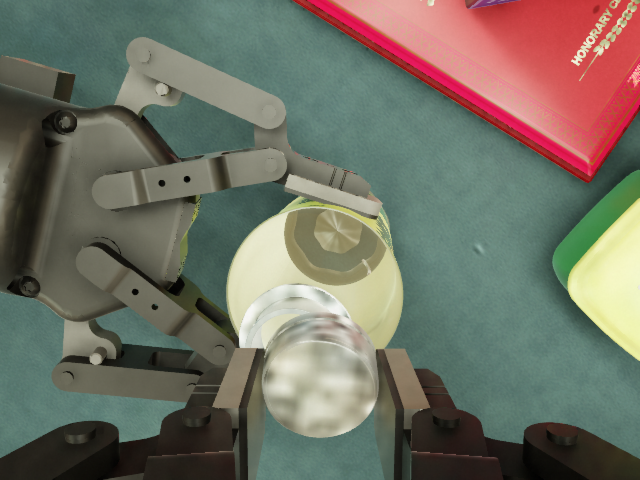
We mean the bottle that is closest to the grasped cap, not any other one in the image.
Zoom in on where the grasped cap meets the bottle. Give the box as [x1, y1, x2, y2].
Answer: [170, 190, 460, 480]
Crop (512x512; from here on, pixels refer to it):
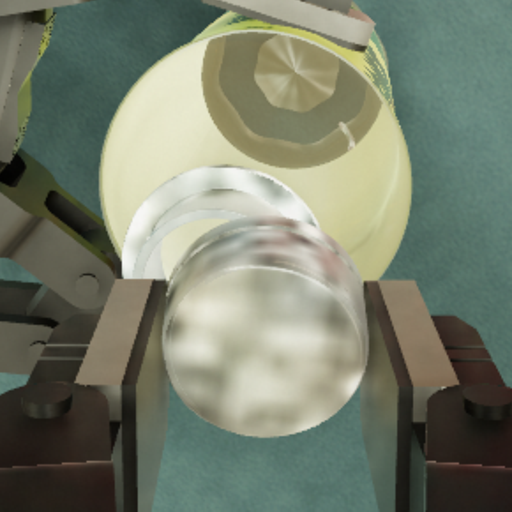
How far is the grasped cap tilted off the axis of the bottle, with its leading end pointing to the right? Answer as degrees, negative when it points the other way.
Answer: -6
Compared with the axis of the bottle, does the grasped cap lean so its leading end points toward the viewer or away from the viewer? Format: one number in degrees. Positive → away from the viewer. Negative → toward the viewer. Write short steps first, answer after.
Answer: If it were straight, the grasped cap would be seen about 21° from end-on
It's seen about 30° from end-on
Its rear end leans 30 - 21 = 9° away from the viewer, so its leading end points toward the viewer
Answer: -9
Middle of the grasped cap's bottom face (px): x=265, y=305
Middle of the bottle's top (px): x=215, y=291
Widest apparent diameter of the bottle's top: 172 px
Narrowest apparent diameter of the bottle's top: 162 px
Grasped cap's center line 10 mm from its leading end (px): x=265, y=344
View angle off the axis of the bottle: 21°
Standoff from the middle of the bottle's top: 4.8 mm
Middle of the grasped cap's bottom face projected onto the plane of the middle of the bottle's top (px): x=267, y=293
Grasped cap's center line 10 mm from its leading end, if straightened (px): x=260, y=332
